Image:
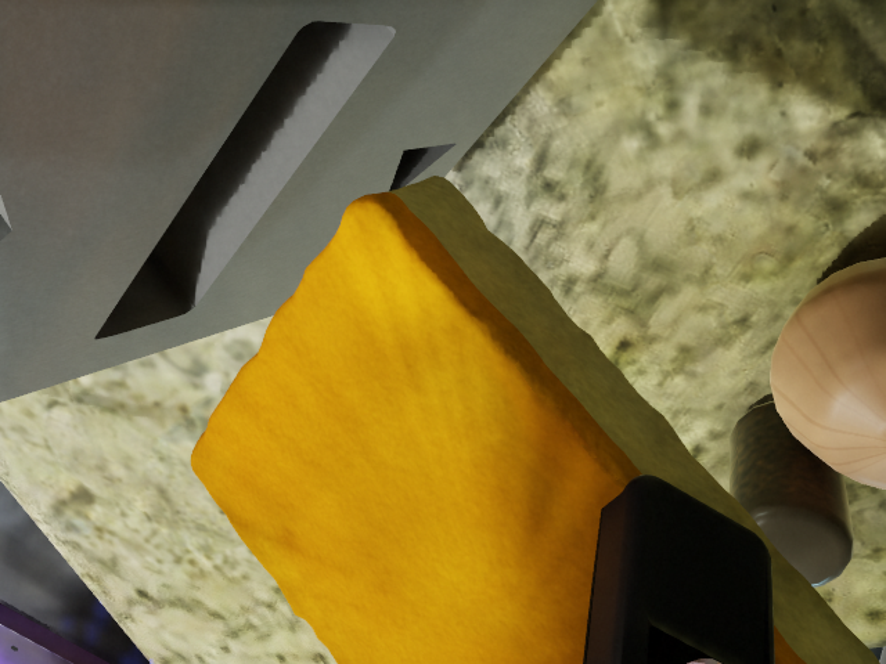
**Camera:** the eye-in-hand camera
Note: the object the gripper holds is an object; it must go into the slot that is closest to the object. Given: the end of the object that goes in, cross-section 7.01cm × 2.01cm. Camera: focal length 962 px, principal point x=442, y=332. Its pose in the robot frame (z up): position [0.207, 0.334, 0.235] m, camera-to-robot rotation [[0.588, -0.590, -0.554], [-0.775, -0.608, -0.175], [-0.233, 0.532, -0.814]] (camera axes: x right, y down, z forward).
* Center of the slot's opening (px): x=236, y=194
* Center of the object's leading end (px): x=295, y=321
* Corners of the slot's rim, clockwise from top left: x=302, y=20, x=402, y=25, x=190, y=313, x=91, y=341
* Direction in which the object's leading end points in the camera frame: [-0.64, -0.75, 0.19]
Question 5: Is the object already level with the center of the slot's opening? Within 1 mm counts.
No
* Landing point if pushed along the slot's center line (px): x=217, y=217
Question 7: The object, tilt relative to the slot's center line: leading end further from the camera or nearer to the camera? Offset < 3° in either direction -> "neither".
neither
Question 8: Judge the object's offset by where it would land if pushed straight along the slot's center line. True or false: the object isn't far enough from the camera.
False
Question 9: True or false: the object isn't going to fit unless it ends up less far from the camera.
True
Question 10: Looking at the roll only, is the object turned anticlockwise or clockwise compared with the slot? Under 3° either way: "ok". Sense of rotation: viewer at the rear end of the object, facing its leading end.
Anticlockwise
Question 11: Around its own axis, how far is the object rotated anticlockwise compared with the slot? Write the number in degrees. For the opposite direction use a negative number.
5
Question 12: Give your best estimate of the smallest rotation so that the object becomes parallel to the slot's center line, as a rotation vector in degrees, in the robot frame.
[-1, -1, -2]
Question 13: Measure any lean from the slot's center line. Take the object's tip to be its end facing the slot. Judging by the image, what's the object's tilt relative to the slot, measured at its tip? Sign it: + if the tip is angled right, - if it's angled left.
-2°
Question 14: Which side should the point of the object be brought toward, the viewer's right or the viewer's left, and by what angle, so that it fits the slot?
The viewer's right, 2°
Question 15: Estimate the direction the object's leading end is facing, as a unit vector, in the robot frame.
[-0.04, 0.91, -0.40]
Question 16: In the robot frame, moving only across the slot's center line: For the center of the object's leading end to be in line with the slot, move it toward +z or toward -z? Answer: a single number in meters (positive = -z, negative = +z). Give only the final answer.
0.0008
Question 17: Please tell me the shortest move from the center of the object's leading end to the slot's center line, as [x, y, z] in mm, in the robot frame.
[5.5, -0.4, -0.8]
